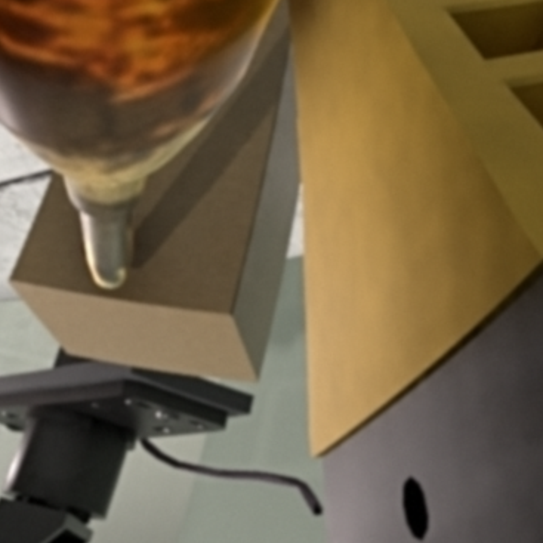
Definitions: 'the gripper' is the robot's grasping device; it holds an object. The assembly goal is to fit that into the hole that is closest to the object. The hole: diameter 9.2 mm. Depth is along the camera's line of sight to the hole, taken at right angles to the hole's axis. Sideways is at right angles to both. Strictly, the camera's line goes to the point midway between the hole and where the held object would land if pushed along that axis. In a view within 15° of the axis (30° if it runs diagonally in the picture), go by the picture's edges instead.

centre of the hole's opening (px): (107, 244)
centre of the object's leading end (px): (111, 275)
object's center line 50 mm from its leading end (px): (97, 103)
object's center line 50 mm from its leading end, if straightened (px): (17, 114)
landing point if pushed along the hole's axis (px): (113, 278)

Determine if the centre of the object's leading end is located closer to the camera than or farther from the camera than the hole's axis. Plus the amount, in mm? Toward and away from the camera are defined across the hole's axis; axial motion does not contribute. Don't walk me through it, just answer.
closer, 7.0 mm

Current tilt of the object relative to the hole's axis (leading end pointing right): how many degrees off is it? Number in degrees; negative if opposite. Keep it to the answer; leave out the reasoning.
-11
